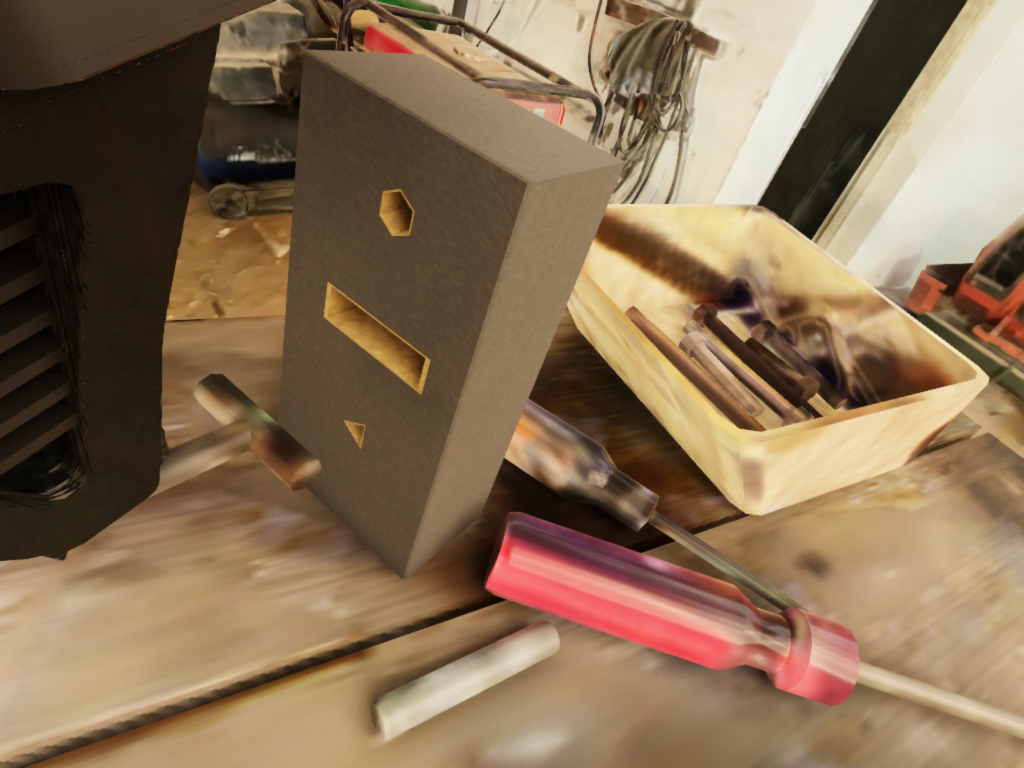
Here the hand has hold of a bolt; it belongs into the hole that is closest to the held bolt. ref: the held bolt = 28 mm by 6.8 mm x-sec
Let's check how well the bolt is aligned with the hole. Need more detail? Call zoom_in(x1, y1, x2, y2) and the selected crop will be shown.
zoom_in(0, 120, 550, 670)
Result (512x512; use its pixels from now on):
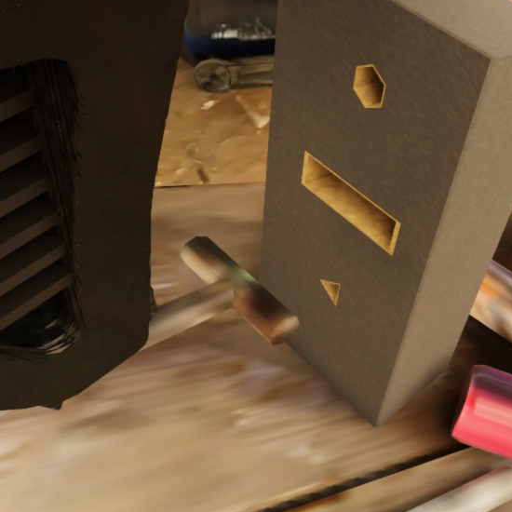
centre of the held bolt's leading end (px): (253,281)
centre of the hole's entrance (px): (347,202)
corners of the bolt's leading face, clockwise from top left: (211,233), (301,313), (298,332), (211,253)
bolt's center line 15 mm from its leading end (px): (180,314)
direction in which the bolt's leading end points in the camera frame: [0.58, -0.34, 0.74]
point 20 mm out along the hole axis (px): (278,230)
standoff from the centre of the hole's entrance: 31.9 mm
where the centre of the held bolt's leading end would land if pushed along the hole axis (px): (369,227)
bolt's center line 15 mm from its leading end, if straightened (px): (180,316)
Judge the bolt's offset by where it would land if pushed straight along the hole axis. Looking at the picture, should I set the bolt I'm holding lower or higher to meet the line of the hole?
higher
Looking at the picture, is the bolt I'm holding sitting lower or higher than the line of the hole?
lower
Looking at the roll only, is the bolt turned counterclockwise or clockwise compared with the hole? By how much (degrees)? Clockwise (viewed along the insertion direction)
counterclockwise, 1.2°
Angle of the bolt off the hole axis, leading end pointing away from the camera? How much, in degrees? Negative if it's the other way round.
1.6
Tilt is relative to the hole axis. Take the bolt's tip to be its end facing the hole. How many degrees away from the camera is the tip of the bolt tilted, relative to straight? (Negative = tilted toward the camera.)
1.6°
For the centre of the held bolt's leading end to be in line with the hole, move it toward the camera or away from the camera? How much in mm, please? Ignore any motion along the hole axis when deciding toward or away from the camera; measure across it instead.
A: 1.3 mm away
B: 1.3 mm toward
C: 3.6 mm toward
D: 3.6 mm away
D
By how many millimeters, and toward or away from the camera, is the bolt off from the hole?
3.6 mm toward the camera.
